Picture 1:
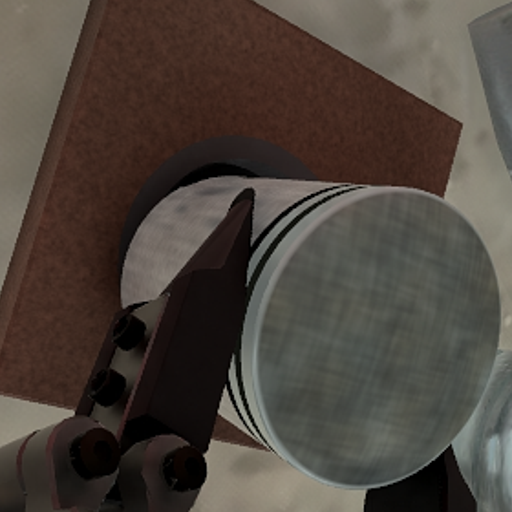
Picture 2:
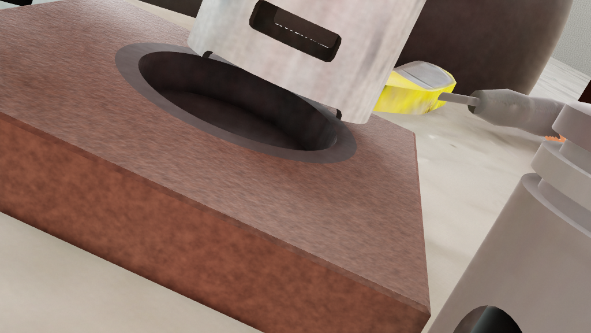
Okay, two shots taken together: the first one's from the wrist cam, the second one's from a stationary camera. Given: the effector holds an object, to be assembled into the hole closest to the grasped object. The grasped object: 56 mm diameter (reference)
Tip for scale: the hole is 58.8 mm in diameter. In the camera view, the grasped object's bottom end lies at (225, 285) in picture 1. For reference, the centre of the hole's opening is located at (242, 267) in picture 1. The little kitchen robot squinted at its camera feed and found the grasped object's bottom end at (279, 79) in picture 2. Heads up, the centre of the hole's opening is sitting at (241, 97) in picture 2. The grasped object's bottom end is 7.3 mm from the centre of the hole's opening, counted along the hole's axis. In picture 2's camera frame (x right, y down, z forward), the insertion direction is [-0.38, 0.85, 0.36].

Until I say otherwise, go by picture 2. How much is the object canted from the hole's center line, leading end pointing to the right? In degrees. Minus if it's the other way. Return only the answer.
-1
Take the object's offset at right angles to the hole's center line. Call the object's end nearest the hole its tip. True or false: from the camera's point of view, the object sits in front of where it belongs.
False
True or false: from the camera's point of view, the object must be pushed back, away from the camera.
False
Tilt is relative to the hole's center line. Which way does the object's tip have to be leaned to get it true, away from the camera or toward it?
Away
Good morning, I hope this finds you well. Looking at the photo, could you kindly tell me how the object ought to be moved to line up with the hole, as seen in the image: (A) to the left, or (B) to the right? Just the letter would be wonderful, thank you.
A
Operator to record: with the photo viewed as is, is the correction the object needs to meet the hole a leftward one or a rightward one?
Leftward
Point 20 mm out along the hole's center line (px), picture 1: (281, 270)
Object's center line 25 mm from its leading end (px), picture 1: (272, 301)
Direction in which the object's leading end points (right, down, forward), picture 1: [-0.48, -0.18, 0.86]
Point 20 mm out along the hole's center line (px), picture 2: (267, 31)
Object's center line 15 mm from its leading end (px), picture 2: (300, 31)
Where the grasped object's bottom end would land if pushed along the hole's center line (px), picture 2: (269, 102)
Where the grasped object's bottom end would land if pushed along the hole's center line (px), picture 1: (212, 283)
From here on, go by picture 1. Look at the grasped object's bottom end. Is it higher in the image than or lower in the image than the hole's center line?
Lower
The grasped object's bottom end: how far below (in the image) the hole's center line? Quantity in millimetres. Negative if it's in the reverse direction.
+5
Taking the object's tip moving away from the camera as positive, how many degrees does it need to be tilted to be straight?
-2°
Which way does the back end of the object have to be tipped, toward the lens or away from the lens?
Away from the lens
